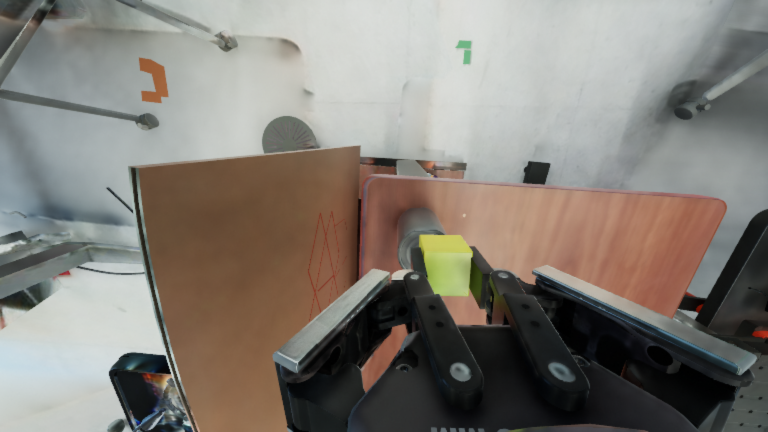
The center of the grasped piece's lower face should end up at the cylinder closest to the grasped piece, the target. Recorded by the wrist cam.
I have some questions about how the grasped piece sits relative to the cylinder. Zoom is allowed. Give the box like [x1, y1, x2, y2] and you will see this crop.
[350, 180, 480, 310]
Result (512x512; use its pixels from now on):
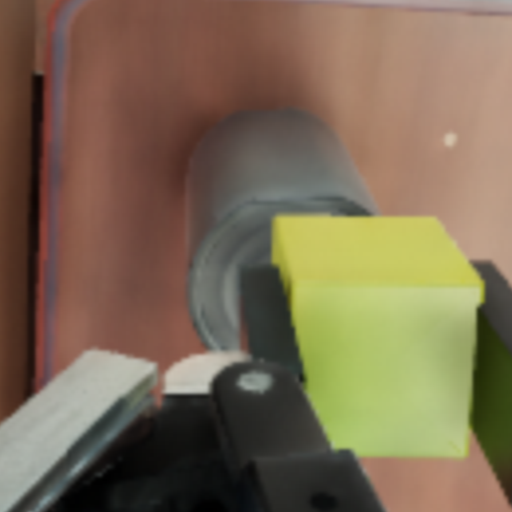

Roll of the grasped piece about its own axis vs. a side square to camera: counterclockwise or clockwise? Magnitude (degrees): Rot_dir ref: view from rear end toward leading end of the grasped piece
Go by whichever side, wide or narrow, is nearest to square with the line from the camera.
clockwise, 23 degrees

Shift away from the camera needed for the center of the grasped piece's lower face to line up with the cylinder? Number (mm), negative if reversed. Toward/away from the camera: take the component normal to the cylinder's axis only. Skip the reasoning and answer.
3.9

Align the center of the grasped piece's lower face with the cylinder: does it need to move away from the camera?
yes

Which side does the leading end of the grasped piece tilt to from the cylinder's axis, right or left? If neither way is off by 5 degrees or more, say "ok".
ok

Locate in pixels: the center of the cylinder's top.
(296, 292)

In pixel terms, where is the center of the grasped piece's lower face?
(349, 293)

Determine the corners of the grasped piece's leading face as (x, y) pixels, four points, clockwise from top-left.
(272, 214), (436, 215), (423, 369), (267, 367)

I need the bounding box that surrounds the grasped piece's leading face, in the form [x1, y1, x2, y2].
[267, 214, 436, 369]

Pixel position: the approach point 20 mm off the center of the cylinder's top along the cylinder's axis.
(308, 342)

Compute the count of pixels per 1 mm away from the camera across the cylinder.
4.6

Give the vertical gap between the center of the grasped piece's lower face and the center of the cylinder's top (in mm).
13.6 mm

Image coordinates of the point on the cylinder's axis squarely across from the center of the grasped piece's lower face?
(304, 325)

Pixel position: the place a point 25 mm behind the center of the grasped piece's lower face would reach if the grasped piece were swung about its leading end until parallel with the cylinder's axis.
(375, 365)

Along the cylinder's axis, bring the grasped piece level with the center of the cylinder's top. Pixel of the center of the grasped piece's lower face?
(338, 261)
